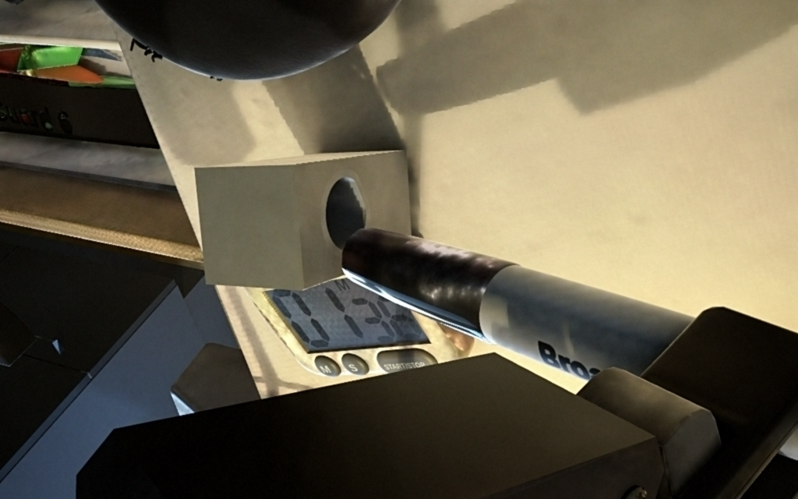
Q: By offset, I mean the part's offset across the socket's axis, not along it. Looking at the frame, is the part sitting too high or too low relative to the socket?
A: Too low
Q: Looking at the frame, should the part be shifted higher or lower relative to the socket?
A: Higher
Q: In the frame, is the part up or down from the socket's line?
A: It's down from the line in the frame.
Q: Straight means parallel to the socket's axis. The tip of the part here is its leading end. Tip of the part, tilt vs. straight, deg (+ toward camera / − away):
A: -18°
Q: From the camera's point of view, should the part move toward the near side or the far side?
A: Toward the far side.
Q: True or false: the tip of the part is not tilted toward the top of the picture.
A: False
